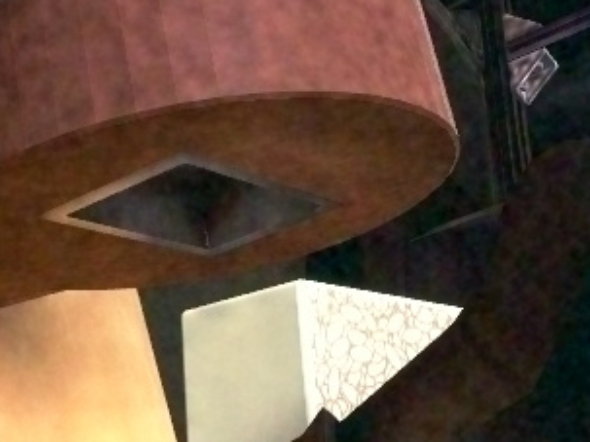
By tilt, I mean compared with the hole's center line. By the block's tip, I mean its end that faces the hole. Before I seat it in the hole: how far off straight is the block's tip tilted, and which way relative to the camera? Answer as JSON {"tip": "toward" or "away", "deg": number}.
{"tip": "toward", "deg": 2}

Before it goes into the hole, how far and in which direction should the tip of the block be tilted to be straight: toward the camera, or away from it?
2° away from the camera

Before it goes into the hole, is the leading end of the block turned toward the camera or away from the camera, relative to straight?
toward

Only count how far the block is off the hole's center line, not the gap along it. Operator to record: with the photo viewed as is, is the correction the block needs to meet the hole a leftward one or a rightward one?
Leftward

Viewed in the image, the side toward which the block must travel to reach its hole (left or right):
Left

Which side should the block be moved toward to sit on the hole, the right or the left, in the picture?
left

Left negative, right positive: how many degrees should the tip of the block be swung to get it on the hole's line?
-7°

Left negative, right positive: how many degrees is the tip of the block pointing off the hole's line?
7°

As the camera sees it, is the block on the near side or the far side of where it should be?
the near side

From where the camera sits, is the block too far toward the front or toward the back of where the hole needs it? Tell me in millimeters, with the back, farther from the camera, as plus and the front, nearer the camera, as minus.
-13 mm
